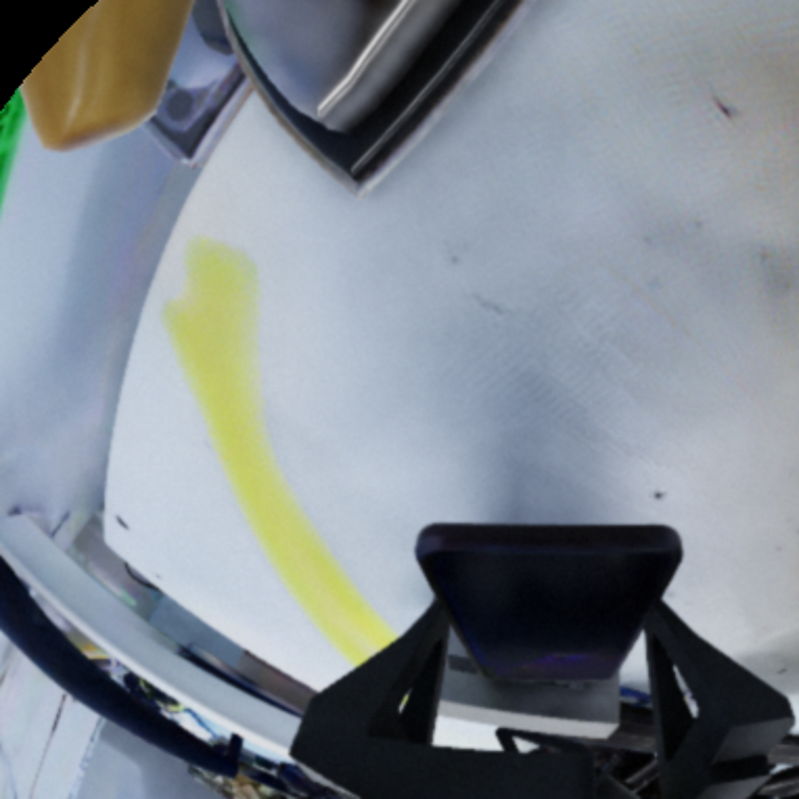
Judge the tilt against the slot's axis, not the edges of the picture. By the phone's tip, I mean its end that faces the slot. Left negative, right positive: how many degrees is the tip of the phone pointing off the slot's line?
6°
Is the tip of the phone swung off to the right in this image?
Yes.
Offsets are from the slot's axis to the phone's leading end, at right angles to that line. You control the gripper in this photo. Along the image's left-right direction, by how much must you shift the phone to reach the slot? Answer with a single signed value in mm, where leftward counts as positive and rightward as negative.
+20.9 mm
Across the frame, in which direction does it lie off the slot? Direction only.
right
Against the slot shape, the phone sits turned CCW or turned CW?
CCW
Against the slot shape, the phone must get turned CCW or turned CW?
CW
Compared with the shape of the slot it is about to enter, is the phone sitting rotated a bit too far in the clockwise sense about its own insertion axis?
No
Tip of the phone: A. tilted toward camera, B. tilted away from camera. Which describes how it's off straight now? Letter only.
B
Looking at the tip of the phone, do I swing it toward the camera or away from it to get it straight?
Toward
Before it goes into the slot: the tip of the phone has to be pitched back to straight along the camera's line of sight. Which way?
Toward the lens
